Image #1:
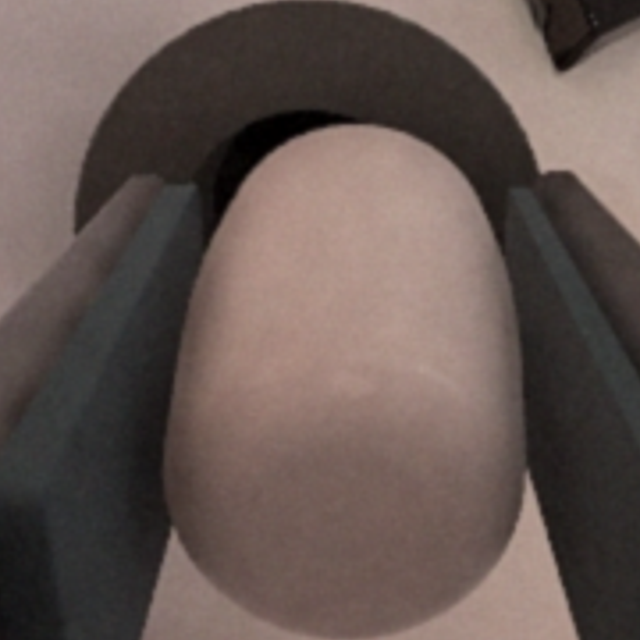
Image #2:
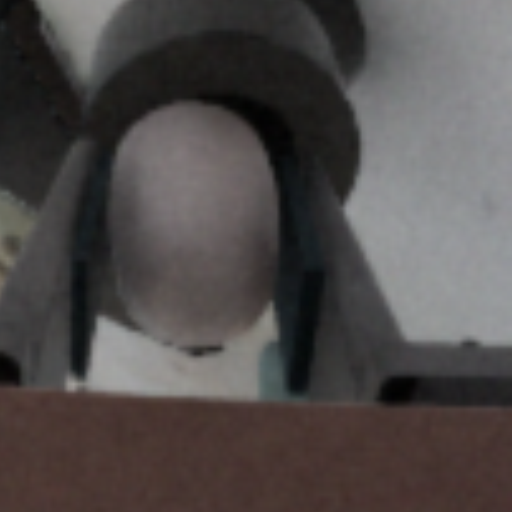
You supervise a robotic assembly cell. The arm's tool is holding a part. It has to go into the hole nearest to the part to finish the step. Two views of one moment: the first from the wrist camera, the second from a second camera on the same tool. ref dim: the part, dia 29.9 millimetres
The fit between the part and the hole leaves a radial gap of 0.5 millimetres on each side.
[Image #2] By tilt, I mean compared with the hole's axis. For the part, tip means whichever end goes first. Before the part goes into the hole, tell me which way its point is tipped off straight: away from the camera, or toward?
Away

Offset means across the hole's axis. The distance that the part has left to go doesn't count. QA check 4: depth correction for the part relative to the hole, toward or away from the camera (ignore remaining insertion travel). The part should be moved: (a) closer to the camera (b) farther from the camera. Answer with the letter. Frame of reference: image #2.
b

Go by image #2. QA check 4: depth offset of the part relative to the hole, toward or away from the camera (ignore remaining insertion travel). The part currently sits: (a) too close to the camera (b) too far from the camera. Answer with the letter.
a

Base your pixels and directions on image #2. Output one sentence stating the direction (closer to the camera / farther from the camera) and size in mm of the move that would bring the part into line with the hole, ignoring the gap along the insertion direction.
Move it 0.7 mm farther from the camera.

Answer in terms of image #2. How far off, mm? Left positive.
5.6 mm

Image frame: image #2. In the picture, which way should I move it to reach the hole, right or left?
right

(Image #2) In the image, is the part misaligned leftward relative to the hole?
Yes
